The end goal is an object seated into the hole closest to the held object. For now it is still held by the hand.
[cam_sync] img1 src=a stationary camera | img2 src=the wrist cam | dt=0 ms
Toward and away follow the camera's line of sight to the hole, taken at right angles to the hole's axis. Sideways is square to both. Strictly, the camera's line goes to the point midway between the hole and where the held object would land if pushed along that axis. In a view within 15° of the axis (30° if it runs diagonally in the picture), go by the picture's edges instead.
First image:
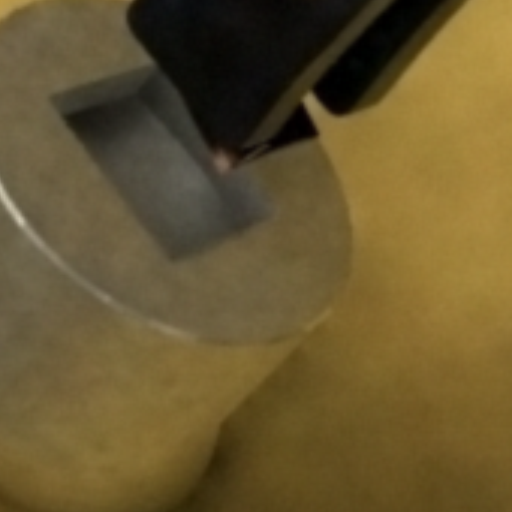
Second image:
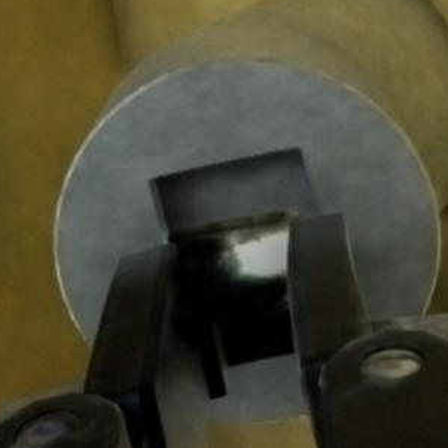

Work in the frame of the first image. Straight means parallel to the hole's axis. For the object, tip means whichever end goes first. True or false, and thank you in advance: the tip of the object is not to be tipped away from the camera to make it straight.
True
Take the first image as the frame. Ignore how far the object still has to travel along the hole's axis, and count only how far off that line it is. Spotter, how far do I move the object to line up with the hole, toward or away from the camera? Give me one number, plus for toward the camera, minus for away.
+0.7 mm
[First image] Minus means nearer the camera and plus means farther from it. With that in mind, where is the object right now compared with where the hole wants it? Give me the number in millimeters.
+0.7 mm
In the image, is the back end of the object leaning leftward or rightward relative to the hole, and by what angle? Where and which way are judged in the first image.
Rightward, 10°
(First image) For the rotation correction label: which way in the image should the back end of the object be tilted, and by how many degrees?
Left, 10°
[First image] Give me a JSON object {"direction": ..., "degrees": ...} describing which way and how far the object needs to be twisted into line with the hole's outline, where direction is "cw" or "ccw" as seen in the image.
{"direction": "ccw", "degrees": 2}
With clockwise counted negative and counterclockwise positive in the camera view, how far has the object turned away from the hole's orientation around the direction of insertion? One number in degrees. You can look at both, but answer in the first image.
-2°
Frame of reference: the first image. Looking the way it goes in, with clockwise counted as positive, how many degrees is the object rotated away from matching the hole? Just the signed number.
+2
